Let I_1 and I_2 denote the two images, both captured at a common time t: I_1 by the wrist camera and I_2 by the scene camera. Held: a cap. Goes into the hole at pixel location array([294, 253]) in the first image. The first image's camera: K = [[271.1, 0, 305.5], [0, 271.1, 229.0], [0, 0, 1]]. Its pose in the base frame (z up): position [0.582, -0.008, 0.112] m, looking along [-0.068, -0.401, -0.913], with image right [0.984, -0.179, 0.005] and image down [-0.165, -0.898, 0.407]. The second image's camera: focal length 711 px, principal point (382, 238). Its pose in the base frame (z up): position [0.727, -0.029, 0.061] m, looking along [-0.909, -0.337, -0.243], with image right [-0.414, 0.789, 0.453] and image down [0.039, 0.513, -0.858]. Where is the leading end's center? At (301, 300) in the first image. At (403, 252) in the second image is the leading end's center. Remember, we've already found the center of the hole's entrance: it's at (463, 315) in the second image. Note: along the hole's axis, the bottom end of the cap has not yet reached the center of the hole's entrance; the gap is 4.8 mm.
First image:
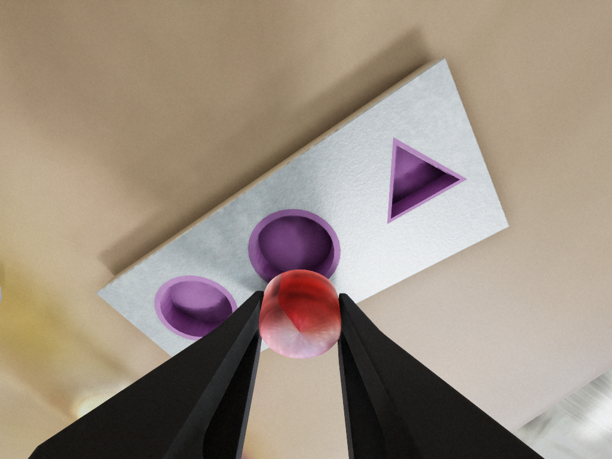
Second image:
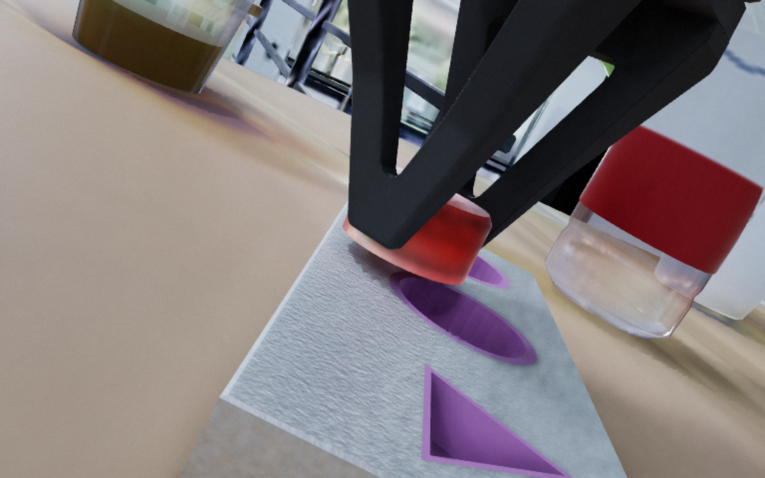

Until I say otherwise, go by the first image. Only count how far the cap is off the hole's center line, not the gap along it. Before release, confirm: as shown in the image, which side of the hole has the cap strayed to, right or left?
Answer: Right
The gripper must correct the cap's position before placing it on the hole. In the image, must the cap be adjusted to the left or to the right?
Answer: To the left
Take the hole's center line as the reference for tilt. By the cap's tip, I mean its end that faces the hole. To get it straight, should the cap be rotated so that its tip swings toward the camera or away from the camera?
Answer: Away from the camera
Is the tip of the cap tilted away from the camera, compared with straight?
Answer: No
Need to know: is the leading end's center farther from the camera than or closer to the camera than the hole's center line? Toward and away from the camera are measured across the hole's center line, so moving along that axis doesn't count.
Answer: farther
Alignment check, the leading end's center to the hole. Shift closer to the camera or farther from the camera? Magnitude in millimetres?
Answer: 20 mm closer
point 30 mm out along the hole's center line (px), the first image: (291, 299)
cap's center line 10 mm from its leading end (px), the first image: (300, 317)
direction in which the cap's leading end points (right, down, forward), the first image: [0.00, -0.46, 0.89]
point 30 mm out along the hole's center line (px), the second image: (527, 204)
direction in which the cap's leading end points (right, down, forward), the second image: [-0.42, 0.88, 0.21]
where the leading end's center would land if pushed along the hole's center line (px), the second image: (394, 268)
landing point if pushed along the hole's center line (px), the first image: (301, 293)
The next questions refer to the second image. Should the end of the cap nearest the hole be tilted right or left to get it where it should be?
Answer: left
